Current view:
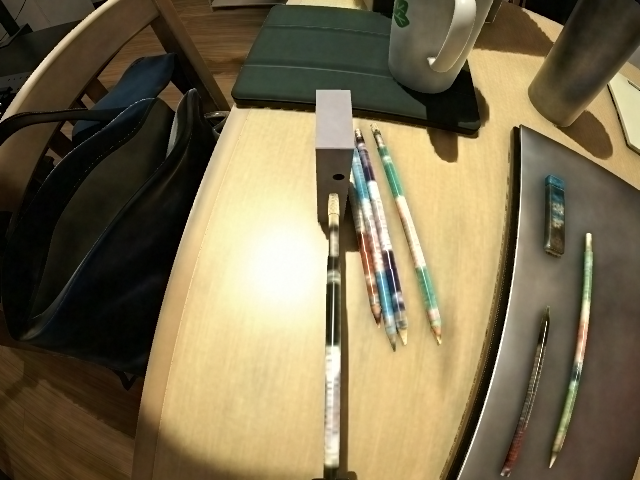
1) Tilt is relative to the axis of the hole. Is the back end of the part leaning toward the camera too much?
Yes
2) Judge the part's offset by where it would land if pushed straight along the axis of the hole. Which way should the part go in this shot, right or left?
It should go right.
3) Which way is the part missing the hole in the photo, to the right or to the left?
It's missing it to the left.
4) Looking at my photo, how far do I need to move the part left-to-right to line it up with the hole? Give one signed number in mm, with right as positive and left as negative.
+3.2 mm
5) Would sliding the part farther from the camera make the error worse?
Yes
